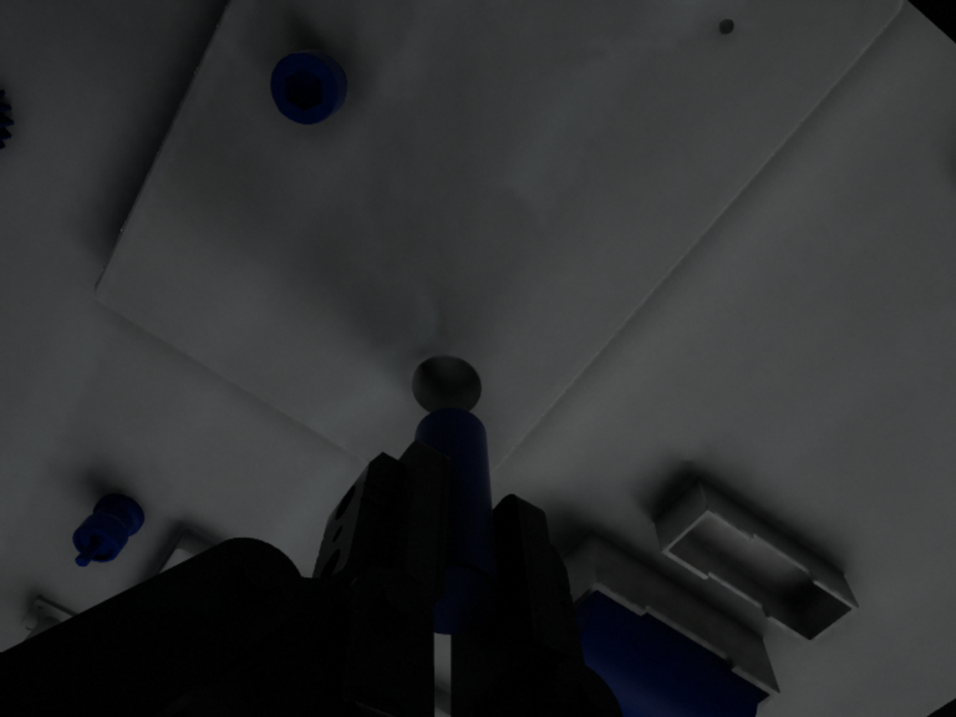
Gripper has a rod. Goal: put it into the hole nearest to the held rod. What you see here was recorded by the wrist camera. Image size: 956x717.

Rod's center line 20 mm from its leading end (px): (450,492)
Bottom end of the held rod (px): (450,437)
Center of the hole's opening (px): (446,386)
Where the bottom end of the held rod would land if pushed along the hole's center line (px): (458,401)
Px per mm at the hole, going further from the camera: 3.6
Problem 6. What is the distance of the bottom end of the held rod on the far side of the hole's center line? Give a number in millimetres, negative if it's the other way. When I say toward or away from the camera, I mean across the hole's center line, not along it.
3.1
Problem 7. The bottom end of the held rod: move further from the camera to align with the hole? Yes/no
No
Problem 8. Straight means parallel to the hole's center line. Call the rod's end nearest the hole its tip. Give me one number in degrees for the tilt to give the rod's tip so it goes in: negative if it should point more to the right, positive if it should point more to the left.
-6°
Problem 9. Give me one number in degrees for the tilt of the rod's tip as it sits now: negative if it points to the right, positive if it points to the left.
+6°
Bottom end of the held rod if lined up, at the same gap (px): (437,422)
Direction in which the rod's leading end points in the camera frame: [-0.03, -0.45, 0.89]
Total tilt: 6°
